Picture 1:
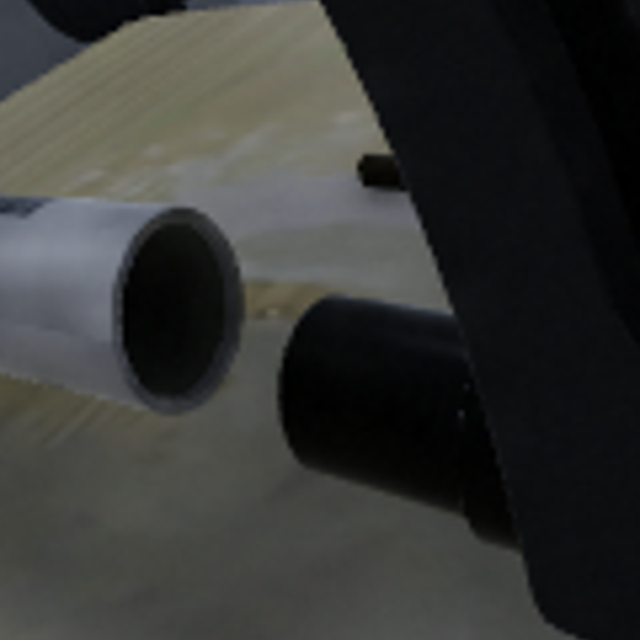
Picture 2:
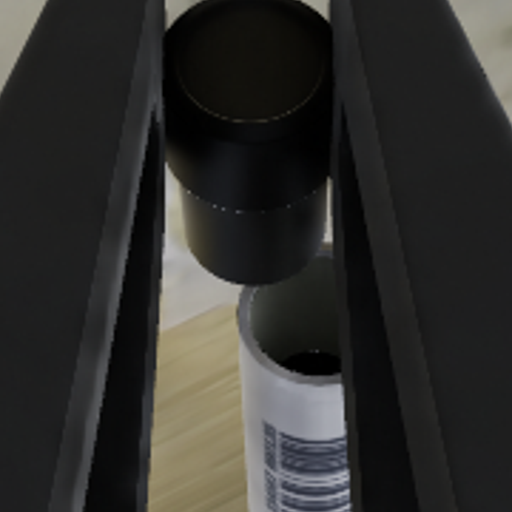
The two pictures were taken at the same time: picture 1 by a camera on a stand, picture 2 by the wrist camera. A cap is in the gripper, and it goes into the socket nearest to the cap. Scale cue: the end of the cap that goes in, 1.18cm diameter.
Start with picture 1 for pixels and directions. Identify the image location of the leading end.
(325, 383)
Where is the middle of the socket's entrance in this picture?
(182, 312)
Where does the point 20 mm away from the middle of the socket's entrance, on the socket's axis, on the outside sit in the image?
(437, 367)
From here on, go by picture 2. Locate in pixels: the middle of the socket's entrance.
(318, 311)
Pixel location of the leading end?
(255, 226)
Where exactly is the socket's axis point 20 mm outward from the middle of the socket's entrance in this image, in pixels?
(322, 186)
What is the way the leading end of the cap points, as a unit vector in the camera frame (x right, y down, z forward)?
[-0.02, 0.53, 0.84]
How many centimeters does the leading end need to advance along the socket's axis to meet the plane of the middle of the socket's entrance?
0.85 cm
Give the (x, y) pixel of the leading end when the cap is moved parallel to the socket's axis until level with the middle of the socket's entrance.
(257, 276)
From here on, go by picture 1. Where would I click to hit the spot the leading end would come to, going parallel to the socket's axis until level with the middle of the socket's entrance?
(228, 360)
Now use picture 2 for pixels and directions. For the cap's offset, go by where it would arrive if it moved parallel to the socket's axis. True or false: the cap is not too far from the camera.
False
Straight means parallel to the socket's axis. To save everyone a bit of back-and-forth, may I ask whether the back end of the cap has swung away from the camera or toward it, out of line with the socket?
Toward
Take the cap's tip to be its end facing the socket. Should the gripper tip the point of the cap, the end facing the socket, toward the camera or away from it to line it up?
Toward the camera
